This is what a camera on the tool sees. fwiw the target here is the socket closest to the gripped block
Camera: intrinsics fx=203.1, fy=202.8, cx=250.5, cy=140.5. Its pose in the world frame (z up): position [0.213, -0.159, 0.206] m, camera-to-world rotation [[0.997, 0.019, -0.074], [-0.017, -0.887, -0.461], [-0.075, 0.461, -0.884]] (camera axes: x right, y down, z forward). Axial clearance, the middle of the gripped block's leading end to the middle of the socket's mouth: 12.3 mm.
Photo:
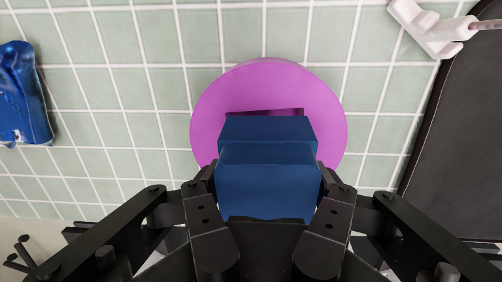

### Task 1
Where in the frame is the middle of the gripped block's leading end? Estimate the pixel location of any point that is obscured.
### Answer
(266, 149)

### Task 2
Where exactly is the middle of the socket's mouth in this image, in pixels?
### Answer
(266, 144)

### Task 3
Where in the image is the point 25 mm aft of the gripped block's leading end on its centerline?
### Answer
(266, 167)

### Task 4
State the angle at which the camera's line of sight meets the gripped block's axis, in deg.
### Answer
34

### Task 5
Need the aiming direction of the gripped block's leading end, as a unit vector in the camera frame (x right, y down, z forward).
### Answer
[0.07, -0.52, 0.85]

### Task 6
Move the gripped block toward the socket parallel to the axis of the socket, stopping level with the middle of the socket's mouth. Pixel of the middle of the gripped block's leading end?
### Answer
(266, 142)

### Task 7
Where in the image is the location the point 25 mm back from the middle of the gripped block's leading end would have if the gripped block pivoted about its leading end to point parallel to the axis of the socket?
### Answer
(266, 165)

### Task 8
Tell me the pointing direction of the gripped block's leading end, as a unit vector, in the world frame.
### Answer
[-0.01, 0.07, -1.00]

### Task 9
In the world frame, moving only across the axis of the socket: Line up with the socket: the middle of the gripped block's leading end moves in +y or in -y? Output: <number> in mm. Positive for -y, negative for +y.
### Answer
2.3

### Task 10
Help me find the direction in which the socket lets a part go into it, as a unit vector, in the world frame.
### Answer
[0.00, 0.00, -1.00]

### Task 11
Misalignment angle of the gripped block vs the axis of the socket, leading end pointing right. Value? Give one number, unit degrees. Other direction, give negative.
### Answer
0

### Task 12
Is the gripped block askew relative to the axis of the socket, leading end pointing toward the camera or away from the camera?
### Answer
Toward

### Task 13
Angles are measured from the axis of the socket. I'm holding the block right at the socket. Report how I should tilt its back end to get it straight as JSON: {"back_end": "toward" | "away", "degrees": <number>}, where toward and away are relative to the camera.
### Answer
{"back_end": "toward", "degrees": 4}

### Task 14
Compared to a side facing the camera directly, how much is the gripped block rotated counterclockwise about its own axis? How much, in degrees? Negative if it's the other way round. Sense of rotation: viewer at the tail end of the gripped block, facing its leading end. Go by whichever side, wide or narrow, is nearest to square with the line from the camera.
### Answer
0

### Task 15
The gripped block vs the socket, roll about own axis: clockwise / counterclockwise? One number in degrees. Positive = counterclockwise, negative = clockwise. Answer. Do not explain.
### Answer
-4

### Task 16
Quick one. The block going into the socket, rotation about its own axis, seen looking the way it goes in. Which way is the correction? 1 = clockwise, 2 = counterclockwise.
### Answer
2

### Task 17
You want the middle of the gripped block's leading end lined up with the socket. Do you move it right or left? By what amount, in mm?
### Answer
0.4 mm left

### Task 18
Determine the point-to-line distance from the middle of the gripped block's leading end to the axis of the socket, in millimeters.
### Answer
2.3
